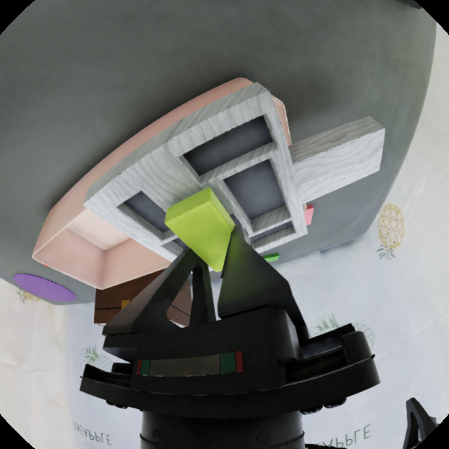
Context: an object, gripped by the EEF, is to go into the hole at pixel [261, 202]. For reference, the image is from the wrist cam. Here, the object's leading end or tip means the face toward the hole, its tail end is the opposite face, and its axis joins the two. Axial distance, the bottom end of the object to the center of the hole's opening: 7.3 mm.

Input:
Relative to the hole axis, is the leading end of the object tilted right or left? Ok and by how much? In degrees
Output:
right, 2°
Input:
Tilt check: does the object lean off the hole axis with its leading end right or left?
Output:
right
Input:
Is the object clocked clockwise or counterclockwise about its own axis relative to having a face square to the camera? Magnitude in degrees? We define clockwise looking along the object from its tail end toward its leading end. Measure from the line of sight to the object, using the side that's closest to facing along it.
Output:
counterclockwise, 26°
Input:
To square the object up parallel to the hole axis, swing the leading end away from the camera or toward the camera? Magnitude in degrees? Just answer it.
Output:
toward, 9°
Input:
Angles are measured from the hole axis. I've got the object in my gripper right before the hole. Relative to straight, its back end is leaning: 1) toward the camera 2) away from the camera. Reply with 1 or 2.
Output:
1
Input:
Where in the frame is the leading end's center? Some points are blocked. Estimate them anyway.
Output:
(212,228)
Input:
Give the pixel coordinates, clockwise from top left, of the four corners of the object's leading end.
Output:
(166,207), (209,185), (250,245), (215,258)
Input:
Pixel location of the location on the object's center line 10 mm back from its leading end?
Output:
(213,240)
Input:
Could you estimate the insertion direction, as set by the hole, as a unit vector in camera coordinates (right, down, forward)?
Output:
[-0.17, -0.79, 0.59]
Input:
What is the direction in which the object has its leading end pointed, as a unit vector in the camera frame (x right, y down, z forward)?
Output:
[-0.09, -0.70, 0.71]
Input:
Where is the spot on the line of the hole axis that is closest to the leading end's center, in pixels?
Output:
(265,211)
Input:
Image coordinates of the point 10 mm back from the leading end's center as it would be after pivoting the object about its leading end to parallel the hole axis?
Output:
(214,241)
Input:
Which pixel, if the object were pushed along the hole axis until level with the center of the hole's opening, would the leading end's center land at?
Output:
(211,219)
